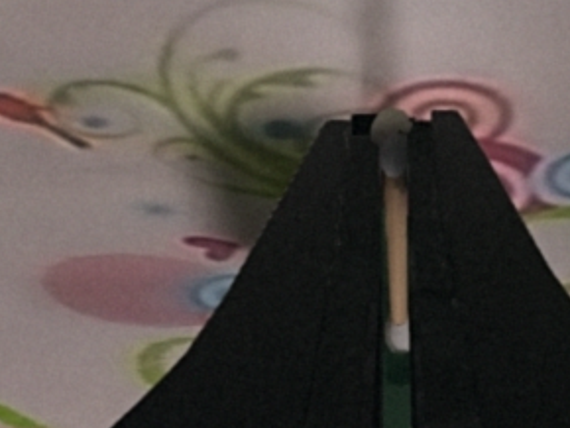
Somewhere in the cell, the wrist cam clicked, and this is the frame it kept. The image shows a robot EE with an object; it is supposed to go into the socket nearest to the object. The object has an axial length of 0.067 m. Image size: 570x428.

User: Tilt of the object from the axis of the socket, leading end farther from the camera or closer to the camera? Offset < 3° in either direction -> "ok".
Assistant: ok
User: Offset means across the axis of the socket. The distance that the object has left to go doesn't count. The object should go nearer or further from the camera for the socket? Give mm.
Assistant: Nearer, 2.4 mm.
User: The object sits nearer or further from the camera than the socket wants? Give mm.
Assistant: Further, 2.4 mm.
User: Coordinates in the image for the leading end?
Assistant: (400, 343)
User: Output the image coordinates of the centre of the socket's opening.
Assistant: (399, 365)
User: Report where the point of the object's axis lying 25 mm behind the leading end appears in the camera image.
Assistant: (398, 280)
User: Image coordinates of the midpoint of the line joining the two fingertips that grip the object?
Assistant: (394, 167)
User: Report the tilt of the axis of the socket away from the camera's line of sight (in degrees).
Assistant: 16
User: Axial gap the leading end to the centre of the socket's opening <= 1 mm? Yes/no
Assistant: Yes
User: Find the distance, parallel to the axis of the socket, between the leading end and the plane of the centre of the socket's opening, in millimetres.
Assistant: 0.7 mm
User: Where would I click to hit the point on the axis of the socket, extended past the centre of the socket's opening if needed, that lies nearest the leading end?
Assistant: (399, 363)
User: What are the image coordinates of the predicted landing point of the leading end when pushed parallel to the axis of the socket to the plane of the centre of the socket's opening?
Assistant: (399, 345)
